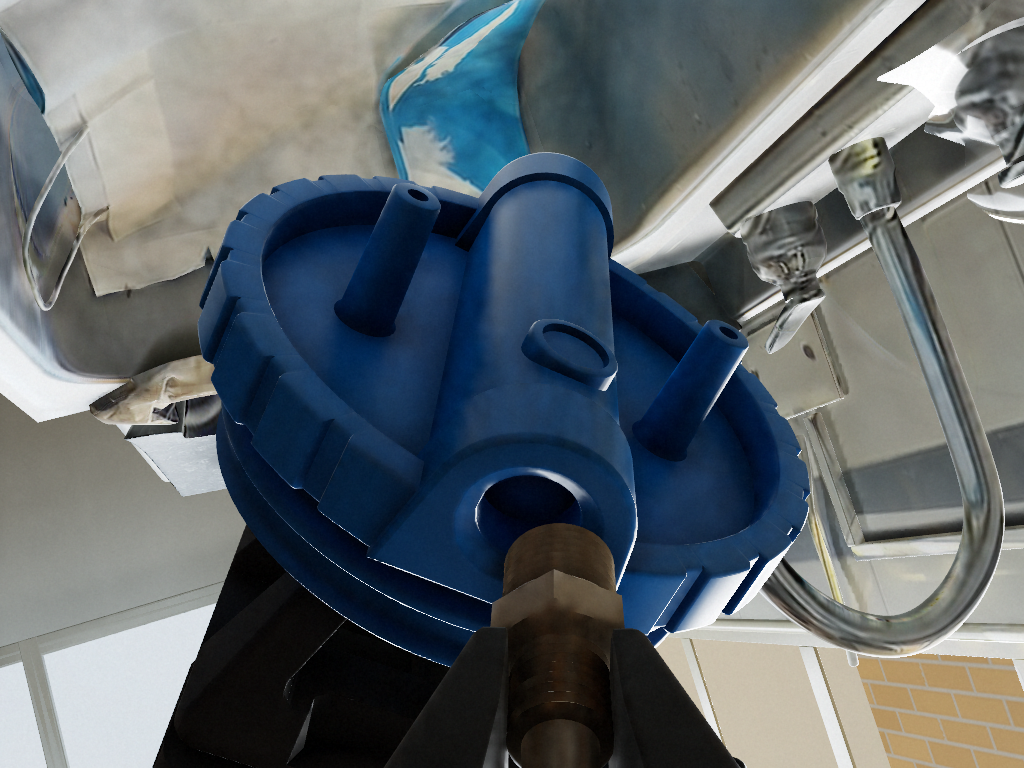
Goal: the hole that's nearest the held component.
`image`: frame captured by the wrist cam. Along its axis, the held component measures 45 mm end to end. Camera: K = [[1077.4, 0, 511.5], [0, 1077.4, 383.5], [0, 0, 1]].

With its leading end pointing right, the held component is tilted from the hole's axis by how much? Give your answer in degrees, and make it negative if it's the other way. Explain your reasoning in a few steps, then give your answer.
Leading end at [559, 565]
30 mm back along its center line: [560, 754]
If it were straight, that would be at [556, 763]
The difference has a component of 3.7 px right
At about 10.24 px/mm, that's 3.7 / 10.24 = 0.4 mm
Its back end leans asin(0.4 / 30) = 1° that way, so its leading end points left
Final answer: -1

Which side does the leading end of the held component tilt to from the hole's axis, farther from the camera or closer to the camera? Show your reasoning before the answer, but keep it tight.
If it were straight, the held component would be seen about 40° from end-on
It's seen about 37° from end-on
Its back end leans 40 - 37 = 3° closer to the camera, so its leading end points farther from the camera
Final answer: Farther

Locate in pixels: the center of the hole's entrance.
[527, 528]

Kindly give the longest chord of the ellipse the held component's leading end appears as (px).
110

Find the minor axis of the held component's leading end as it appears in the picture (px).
88

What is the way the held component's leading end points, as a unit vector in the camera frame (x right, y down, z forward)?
[0.03, -0.47, 0.88]

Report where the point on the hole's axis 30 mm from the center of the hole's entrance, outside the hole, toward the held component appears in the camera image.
[518, 706]

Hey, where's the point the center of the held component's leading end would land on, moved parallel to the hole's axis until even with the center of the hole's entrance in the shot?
[559, 528]

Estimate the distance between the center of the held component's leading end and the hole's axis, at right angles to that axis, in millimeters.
4.1
